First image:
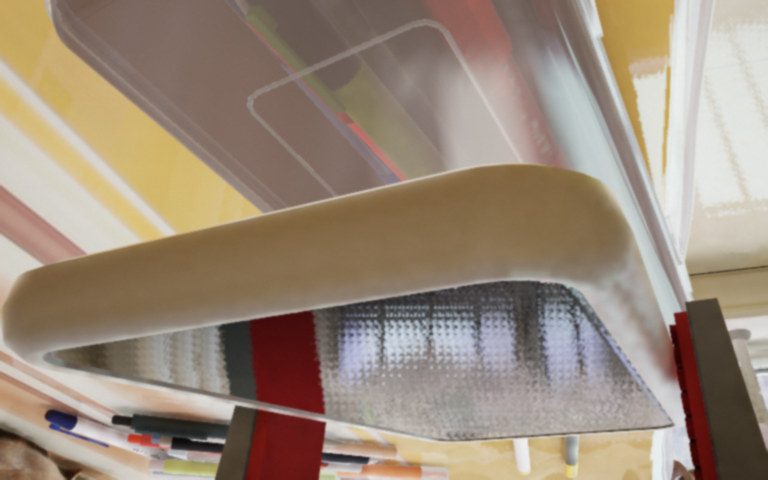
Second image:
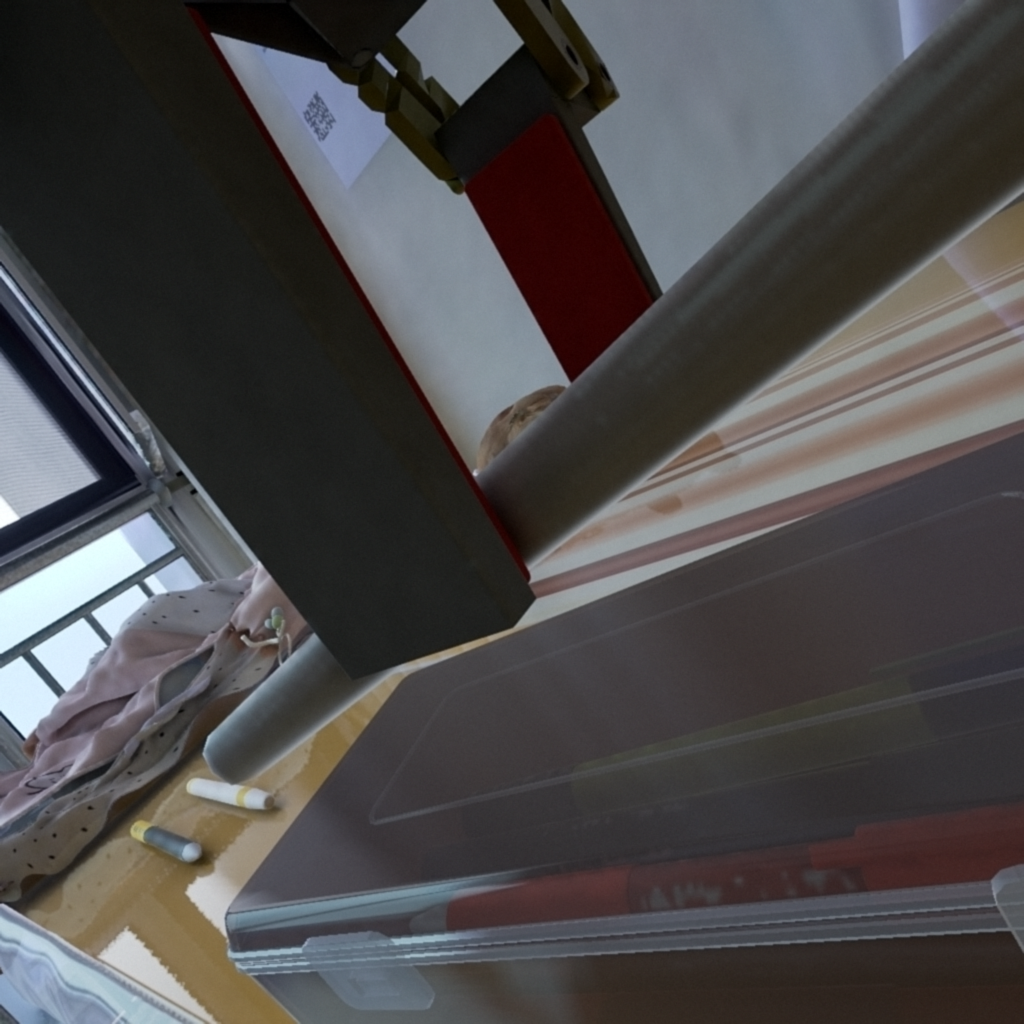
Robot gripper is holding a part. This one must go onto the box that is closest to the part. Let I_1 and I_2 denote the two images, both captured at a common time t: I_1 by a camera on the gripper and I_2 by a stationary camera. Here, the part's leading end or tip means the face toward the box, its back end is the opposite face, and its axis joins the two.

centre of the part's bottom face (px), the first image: [467, 351]
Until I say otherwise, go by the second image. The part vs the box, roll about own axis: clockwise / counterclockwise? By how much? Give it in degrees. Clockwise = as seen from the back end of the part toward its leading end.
3 degrees clockwise
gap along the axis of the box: 34 mm
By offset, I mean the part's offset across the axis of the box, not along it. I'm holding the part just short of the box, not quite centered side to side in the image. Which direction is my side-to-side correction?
Leftward.
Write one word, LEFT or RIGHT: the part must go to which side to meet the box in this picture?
LEFT
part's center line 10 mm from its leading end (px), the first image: [470, 403]
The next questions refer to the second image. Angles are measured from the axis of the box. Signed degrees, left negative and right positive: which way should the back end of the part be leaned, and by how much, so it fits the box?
+9°
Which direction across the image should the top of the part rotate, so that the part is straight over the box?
Right
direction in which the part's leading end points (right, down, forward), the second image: [0.66, 0.75, 0.02]
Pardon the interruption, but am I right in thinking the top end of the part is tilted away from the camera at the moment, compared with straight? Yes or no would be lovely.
Yes
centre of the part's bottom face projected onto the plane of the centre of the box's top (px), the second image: [705, 662]
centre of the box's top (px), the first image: [467, 236]
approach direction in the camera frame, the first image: [0.01, -0.83, 0.56]
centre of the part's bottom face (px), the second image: [592, 485]
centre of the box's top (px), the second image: [648, 671]
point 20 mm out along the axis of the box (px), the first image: [472, 312]
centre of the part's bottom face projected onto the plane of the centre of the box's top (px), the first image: [458, 209]
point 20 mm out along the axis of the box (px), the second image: [587, 578]
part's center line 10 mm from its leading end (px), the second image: [548, 435]
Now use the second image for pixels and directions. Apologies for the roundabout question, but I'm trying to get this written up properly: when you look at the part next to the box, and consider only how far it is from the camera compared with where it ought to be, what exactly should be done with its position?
Move it farther from the camera
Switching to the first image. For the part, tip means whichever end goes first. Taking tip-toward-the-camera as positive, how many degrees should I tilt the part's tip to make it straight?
-12 degrees
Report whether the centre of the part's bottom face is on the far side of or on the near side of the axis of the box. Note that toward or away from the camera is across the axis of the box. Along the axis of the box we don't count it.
near side
